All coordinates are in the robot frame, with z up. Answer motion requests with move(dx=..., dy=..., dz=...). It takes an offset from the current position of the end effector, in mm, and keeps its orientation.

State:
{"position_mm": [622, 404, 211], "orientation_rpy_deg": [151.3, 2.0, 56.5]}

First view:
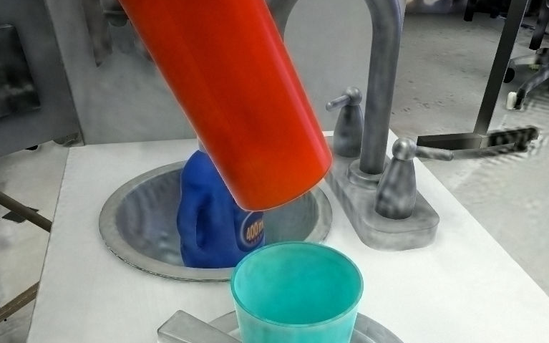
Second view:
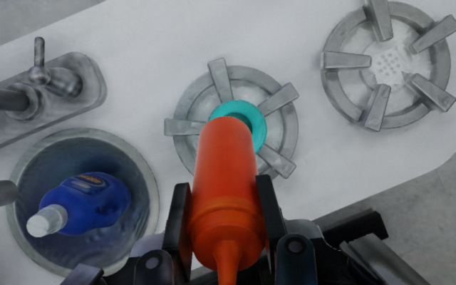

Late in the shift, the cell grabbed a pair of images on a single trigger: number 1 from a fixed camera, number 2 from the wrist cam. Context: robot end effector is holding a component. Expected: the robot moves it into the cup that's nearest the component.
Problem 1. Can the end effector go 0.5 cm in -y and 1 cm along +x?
move(dx=10, dy=-5, dz=0)

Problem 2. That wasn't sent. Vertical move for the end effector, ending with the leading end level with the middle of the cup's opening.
move(dx=0, dy=0, dz=-35)
